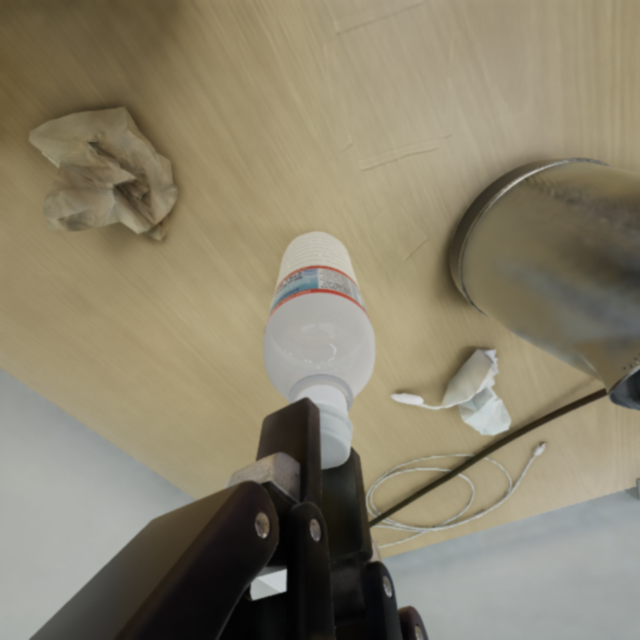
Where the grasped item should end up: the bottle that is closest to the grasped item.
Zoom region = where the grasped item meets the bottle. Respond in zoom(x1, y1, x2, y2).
zoom(270, 380, 390, 500)
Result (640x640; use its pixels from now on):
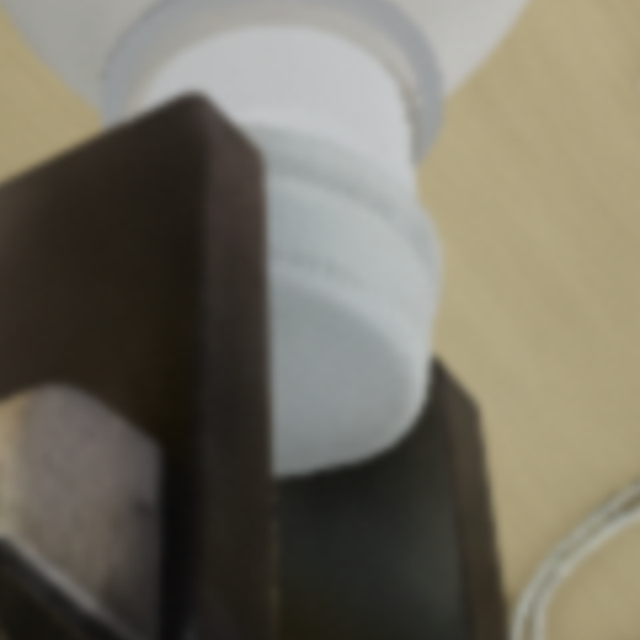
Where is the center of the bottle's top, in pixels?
(276, 210)
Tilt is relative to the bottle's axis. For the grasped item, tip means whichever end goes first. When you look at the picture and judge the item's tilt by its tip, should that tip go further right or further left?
The tip should go further left.
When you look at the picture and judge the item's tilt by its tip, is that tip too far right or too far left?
The tip is too far right.
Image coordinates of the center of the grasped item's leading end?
(257, 243)
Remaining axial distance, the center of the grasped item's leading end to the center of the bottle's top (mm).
3.2 mm
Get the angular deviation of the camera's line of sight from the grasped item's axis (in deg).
54.6
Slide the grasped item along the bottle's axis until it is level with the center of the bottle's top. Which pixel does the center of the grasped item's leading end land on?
(256, 210)
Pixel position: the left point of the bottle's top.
(133, 215)
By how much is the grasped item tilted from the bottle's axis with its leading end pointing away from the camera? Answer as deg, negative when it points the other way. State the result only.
-4.2
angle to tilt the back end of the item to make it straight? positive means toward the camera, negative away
+4.2°
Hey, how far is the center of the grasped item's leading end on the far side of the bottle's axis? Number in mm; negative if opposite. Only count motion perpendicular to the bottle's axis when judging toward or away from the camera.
-0.1
